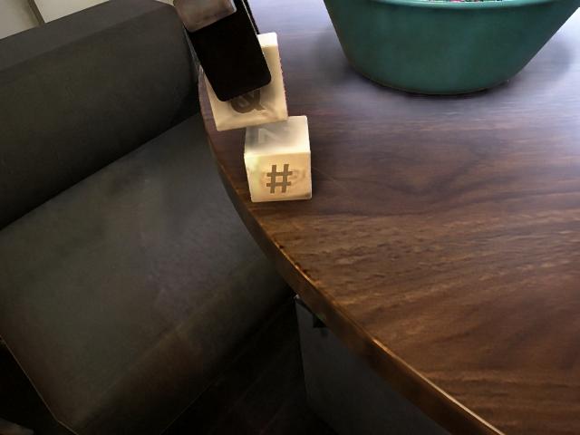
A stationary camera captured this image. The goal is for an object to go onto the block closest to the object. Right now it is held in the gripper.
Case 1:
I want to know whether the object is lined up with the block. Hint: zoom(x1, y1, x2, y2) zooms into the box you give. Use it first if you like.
zoom(170, 60, 340, 230)
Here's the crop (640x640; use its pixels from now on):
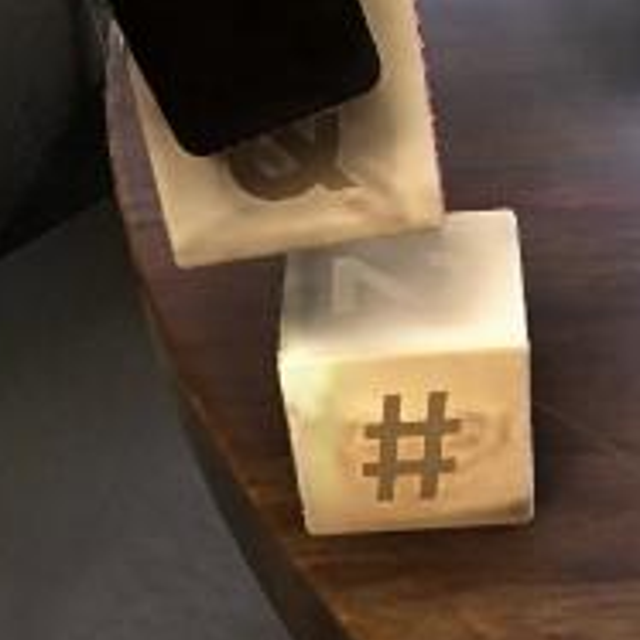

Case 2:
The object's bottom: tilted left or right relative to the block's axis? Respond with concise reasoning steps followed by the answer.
Bottom at [314, 207]
10 mm back along its center line: [298, 121]
If it were straight, that would be at [303, 129]
The difference has a component of 4.8 px left
At about 9.02 px/mm, that's 4.8 / 9.02 = 0.5 mm
Its top leans asin(0.5 / 10) = 3° that way, so its bottom points right
Final answer: right

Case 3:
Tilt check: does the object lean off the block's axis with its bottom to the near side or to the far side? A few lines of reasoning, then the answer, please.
If it were straight, the object would be seen about 58° from end-on
It's seen about 72° from end-on
Its top leans 72 - 58 = 14° to the far side, so its bottom points to the near side
Final answer: near side

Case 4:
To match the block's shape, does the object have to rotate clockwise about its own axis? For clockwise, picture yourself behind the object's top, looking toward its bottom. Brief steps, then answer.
Across its bottom, its midline runs from [187, 226] to [442, 188]
Matched to the block, that would run from [188, 224] to [442, 190]
So it's rolled about 3° counterclockwise
Final answer: yes

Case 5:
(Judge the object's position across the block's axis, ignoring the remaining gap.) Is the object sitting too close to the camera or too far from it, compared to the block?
Too close

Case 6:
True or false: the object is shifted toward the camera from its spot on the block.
True

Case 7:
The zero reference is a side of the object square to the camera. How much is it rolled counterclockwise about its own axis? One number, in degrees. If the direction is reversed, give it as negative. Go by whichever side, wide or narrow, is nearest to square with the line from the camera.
-5
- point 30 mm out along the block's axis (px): [378, 48]
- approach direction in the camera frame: [0.06, 0.69, 0.72]
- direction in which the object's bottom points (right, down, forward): [0.14, 0.83, 0.54]
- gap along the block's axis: 13.1 mm
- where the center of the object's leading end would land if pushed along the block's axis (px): [327, 300]
